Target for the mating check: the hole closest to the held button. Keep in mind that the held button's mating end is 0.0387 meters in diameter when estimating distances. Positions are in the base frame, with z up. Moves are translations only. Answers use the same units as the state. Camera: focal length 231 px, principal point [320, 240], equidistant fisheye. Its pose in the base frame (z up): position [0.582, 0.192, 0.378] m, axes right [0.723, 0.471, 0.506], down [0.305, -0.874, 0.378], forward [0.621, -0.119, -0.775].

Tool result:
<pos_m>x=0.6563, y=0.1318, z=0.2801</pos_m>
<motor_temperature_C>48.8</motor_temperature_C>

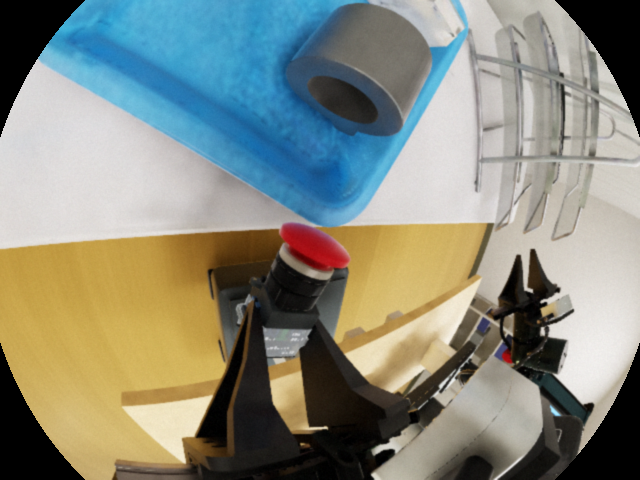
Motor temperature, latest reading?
48.8 C
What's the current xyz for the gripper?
x=0.6563, y=0.1318, z=0.2801
